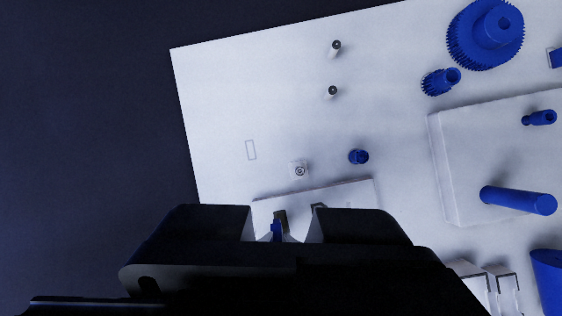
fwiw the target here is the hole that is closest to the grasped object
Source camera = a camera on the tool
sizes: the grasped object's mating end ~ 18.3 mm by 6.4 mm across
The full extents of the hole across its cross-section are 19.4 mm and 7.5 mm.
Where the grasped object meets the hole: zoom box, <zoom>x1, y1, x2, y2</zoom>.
<zoom>220, 180, 320, 280</zoom>
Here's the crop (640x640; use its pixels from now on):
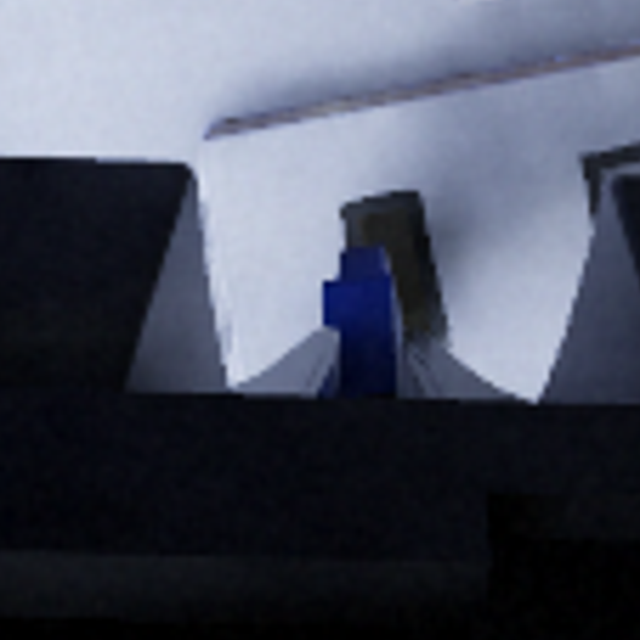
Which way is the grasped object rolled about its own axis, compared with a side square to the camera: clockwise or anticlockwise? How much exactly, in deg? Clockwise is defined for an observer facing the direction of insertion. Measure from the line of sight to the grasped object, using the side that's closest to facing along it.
Anticlockwise, 12 degrees
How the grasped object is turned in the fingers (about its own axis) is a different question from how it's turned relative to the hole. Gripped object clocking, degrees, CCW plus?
+12°
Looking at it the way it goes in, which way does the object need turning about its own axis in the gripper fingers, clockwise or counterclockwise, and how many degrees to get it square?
12° clockwise
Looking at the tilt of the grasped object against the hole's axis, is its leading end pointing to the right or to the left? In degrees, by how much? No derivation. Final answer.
Left, 1 degree
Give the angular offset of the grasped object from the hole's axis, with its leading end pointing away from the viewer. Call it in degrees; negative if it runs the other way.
-12
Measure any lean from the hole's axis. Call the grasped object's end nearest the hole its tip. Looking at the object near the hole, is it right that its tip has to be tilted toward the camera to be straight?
No
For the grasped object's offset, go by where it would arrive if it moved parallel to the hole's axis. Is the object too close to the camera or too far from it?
Too far
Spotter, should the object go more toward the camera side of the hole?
Yes
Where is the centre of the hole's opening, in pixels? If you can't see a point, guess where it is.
(394, 276)
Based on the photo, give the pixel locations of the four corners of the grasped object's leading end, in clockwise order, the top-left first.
(338, 250), (384, 243), (405, 356), (361, 362)
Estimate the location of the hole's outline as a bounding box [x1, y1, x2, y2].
[356, 206, 432, 346]
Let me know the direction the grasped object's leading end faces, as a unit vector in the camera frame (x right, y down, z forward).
[0.01, -0.21, 0.98]
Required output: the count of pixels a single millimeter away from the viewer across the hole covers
6.8
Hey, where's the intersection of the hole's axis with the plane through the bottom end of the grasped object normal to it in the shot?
(394, 284)
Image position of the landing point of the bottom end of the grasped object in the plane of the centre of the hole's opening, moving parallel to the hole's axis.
(373, 295)
